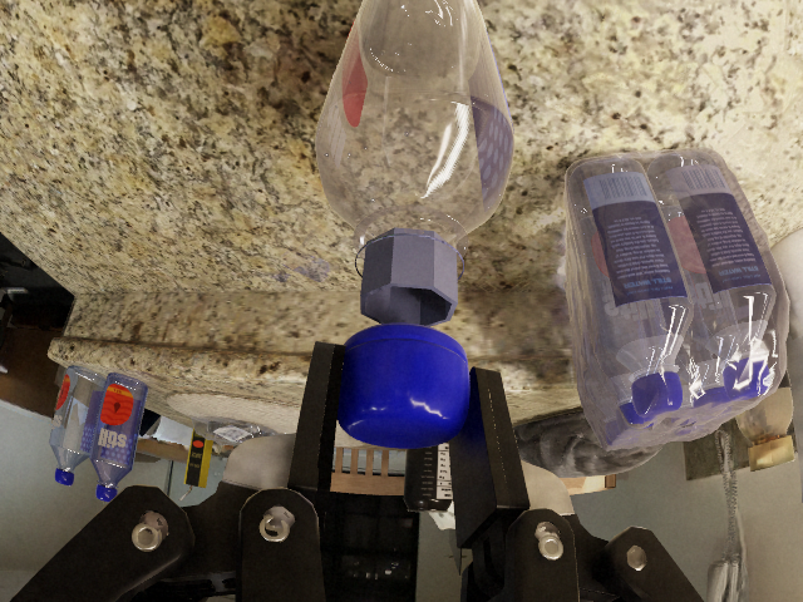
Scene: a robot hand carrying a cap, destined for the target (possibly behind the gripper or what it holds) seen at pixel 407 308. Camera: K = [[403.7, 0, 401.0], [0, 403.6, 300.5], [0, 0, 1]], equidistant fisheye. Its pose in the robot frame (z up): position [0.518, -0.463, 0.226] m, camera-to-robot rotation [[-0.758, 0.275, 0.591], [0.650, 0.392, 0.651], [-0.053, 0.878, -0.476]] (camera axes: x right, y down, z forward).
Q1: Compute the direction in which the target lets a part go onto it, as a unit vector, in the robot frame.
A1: [0.00, 0.00, -1.00]

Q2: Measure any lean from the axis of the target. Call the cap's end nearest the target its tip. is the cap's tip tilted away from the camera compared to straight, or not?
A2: yes

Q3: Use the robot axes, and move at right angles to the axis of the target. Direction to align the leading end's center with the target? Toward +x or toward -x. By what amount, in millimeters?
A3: 0.1 mm -x

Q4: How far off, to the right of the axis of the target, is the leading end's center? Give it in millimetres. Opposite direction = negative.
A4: -0.3

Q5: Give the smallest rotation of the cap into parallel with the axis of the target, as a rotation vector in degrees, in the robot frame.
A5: [-6, 6, 0]

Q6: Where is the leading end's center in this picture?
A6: (403, 355)

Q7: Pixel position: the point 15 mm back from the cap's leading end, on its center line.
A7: (400, 411)

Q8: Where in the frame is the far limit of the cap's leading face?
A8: (402, 382)

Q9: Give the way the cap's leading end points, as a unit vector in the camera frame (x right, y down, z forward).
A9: [0.05, -0.80, 0.60]

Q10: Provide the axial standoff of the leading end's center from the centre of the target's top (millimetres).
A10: 13.1

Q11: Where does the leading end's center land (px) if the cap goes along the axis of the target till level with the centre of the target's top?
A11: (406, 308)
